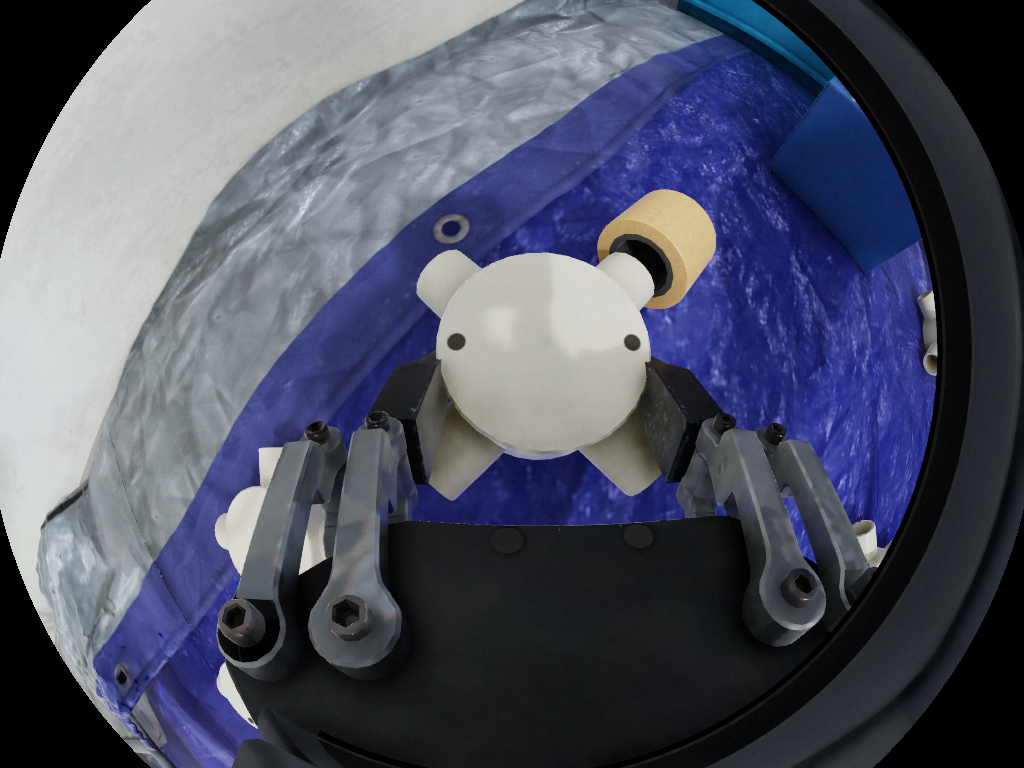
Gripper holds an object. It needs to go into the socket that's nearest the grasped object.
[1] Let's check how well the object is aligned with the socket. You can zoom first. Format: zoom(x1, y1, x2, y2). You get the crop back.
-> zoom(480, 170, 740, 430)
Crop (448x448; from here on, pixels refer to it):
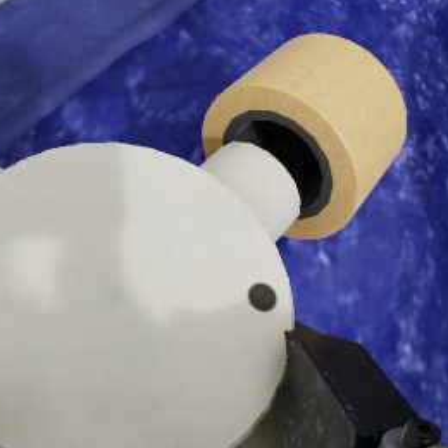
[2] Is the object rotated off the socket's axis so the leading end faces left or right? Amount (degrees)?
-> right, 0.9 degrees
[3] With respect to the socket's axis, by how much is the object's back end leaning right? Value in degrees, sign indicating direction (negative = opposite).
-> -0.9
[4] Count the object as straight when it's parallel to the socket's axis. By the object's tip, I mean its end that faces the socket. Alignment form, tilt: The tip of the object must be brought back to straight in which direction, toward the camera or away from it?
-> The tip must be brought back 7.1° away from the camera.
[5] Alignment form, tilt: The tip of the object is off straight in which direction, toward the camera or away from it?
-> The tip is off straight by 7.1° toward the camera.
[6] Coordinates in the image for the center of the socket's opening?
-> (275, 166)
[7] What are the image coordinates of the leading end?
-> (258, 183)
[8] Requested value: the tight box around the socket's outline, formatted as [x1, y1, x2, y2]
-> [231, 120, 321, 210]
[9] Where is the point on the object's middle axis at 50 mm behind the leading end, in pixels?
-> (119, 321)
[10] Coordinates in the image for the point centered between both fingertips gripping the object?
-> (101, 304)
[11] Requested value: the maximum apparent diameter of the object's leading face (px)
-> 102 px
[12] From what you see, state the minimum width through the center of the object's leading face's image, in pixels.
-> 59 px
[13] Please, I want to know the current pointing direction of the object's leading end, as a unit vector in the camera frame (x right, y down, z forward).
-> [0.70, -0.68, 0.20]
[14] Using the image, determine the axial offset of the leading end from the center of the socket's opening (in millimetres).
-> 7.0 mm
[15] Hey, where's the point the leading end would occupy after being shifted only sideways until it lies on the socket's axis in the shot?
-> (261, 180)
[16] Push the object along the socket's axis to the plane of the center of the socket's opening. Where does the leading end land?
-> (272, 169)
